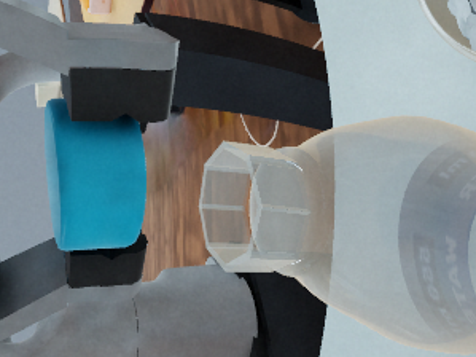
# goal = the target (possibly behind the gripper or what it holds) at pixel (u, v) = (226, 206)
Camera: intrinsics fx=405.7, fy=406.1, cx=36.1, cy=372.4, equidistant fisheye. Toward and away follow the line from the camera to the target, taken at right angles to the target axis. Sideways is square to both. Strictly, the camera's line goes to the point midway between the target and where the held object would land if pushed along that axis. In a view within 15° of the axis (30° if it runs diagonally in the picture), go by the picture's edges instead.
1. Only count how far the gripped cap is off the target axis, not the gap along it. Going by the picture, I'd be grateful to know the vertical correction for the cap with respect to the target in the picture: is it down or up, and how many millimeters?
Down, 6.1 mm
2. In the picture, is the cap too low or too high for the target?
It's too high in the picture.
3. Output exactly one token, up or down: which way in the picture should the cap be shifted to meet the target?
down
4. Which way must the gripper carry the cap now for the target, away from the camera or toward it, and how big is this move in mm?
Toward the camera, 9.9 mm.
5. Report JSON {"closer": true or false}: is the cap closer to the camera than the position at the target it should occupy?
{"closer": false}
